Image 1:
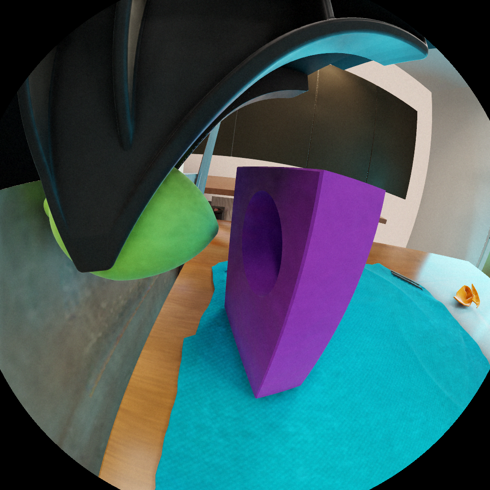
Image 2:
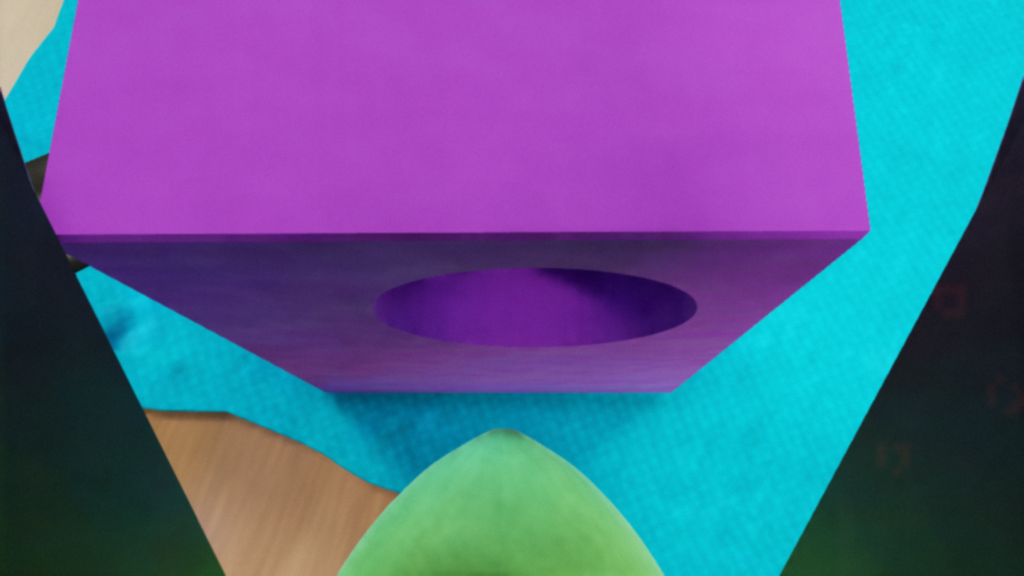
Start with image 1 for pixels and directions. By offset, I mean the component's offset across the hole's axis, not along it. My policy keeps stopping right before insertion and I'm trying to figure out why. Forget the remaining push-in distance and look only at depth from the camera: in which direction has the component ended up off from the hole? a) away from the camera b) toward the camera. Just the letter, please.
a

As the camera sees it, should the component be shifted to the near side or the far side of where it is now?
the near side

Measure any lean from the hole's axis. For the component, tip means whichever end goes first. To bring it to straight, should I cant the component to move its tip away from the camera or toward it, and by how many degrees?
Tip toward the camera, 4°

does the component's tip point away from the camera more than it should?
yes

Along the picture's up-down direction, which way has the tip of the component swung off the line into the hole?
Downward

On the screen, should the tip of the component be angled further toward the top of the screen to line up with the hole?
Yes

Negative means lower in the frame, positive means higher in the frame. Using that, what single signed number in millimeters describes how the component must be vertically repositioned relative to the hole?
-5.2 mm

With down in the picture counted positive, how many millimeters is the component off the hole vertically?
-5.2 mm

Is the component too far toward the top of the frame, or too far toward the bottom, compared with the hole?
Too far toward the top
